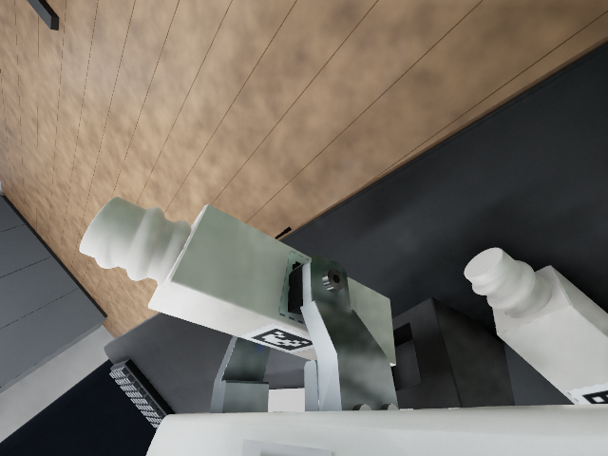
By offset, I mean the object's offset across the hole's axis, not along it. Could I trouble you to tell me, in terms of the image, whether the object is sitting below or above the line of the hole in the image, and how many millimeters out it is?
Above, 6.0 mm
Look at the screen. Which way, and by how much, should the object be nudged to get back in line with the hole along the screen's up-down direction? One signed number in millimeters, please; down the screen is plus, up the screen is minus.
+6.0 mm
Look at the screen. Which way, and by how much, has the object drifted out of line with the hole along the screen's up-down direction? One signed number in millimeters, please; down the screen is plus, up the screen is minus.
-6.0 mm
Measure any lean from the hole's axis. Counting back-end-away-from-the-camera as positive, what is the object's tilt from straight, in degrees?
-10.0 degrees
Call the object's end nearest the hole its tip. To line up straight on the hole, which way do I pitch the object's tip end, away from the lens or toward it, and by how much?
Toward the lens, 10.0°
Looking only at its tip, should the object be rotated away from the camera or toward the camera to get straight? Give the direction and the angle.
Toward the camera, 10.0°
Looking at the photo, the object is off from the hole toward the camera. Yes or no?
Yes
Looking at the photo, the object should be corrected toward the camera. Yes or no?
No
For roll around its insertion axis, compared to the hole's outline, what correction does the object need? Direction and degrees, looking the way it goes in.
Counterclockwise 7.7°
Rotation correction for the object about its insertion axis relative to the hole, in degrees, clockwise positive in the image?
-7.7
